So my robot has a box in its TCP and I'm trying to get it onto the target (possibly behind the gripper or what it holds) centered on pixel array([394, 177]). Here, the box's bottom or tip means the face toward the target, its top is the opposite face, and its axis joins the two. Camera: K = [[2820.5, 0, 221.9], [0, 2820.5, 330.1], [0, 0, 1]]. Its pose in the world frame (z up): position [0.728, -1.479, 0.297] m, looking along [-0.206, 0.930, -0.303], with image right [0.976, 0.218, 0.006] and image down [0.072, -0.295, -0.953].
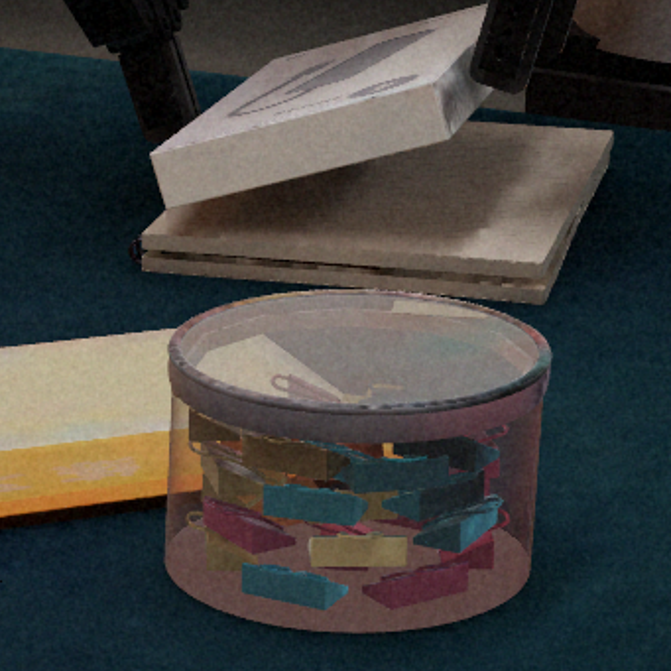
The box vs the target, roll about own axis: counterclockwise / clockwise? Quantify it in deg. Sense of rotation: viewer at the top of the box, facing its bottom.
0°
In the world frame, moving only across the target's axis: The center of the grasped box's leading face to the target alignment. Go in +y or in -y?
+y
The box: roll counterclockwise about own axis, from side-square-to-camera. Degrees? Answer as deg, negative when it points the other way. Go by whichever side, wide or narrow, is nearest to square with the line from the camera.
-15
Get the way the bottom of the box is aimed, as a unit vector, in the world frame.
[0.30, -0.03, -0.95]
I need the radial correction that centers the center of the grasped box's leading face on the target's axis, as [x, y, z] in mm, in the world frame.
[11.8, 11.0, 0.0]
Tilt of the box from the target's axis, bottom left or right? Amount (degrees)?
Right, 17°
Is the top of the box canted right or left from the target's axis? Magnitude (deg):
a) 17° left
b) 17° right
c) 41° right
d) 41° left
a
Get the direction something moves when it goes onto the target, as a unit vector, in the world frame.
[0.00, 0.00, -1.00]
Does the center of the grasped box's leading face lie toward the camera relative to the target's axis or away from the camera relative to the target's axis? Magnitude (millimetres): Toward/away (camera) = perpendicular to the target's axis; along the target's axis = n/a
Hard to tell from this view: probably between 11.0 mm toward and 2.0 mm away. I'd look again from closer, or from another side.
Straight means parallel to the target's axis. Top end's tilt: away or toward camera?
away
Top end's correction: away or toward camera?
toward
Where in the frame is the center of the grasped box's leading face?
(362, 121)
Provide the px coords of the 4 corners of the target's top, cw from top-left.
(140, 233), (273, 107), (615, 129), (543, 264)
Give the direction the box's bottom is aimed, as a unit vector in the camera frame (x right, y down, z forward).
[0.28, 0.94, 0.20]
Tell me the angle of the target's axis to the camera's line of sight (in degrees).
75°
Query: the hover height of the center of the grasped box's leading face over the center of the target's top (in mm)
24.9 mm
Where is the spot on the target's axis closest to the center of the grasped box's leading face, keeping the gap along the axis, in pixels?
(396, 116)
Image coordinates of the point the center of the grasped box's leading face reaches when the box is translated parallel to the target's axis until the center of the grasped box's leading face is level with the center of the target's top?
(360, 182)
